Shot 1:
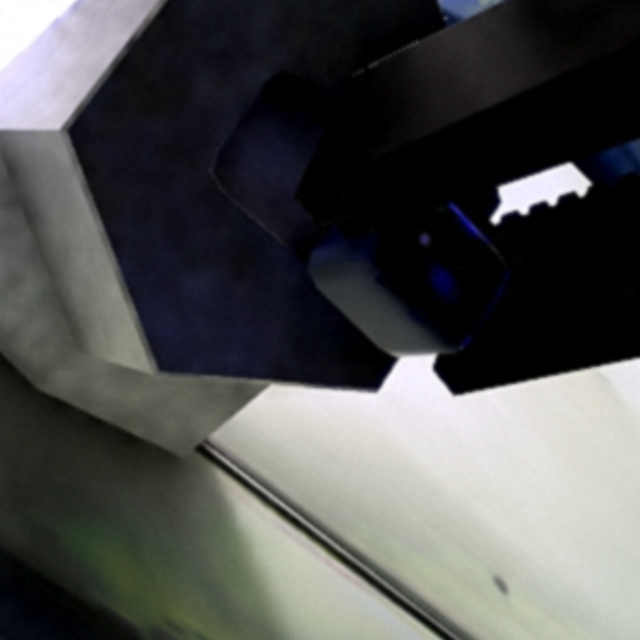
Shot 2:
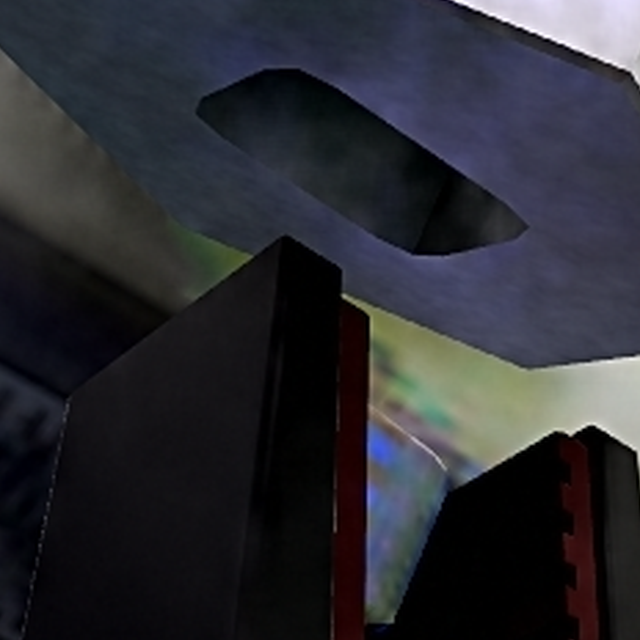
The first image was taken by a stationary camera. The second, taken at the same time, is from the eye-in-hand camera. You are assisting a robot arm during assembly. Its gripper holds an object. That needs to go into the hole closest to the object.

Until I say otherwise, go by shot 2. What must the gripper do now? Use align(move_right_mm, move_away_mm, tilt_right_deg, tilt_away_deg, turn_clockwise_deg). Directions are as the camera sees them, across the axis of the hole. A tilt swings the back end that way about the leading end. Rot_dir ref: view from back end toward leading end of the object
align(-5.3, -11.0, 0, 9, -5)

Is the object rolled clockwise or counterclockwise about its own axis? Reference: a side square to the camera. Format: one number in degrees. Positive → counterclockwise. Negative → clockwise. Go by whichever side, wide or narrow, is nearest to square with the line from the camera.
-29

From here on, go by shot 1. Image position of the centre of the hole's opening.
[301, 169]

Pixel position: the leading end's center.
[374, 275]

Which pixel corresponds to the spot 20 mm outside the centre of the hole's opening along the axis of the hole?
[387, 173]

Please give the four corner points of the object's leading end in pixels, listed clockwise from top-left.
[356, 183], [450, 279], [392, 366], [293, 270]

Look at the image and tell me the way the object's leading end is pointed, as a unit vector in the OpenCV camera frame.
[-0.59, 0.10, 0.80]

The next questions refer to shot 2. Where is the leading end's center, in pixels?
[329, 419]

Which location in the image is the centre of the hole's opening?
[358, 169]

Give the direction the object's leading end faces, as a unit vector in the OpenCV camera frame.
[0.36, -0.86, 0.37]

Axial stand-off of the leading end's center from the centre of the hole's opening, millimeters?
13.8 mm

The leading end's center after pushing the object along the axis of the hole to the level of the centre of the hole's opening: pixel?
[405, 252]

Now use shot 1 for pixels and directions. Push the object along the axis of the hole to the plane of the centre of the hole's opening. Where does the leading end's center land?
[316, 266]

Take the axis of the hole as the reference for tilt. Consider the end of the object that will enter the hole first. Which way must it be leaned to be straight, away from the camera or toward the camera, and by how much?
Away from the camera, 2°
